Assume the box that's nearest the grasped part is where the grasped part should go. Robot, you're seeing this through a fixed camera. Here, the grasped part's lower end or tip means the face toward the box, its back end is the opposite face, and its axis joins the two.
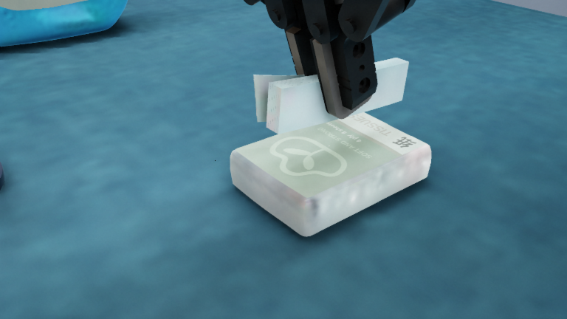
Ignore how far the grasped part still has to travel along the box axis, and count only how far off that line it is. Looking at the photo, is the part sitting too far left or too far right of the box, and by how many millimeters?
Too far right, 1 mm

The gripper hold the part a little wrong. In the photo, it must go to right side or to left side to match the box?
Left side

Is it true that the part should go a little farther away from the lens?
No

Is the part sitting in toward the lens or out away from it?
out

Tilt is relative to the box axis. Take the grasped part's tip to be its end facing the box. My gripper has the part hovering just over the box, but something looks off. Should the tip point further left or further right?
Further right.

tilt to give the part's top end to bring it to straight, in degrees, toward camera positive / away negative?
+4°
